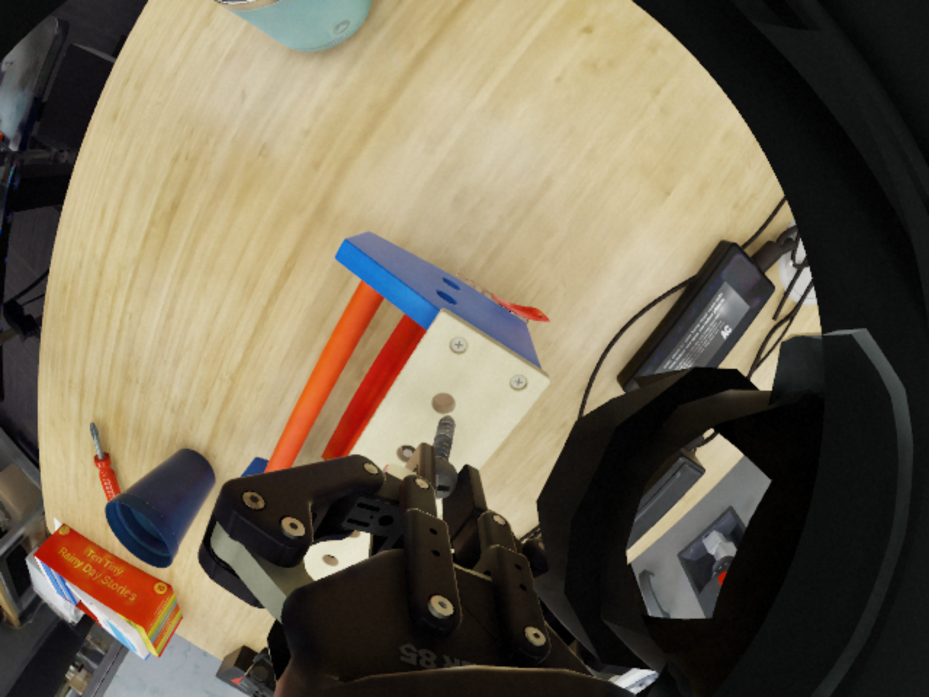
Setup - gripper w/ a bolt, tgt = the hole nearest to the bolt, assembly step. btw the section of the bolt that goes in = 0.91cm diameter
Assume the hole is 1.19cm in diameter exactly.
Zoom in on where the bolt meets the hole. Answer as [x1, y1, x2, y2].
[390, 330, 540, 480]
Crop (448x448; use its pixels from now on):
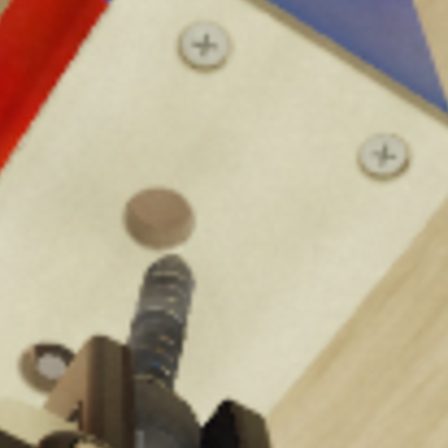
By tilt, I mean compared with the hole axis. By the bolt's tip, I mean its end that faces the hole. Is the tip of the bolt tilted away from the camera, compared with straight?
No
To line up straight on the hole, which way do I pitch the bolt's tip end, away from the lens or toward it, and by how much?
Away from the lens, 7°
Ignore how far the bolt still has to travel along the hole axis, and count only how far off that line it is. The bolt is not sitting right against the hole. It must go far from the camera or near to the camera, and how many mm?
Near to the camera, by 3.6 mm.
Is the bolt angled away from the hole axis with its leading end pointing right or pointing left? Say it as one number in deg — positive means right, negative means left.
2
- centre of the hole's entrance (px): [158, 219]
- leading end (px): [172, 266]
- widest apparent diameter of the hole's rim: 68 px
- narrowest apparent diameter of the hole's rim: 59 px
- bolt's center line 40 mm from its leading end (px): [137, 418]
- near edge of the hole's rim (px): [163, 190]
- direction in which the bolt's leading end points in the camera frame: [0.10, -0.44, 0.89]
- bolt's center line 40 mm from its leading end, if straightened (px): [153, 396]
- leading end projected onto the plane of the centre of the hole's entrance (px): [176, 240]
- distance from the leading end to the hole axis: 5.2 mm
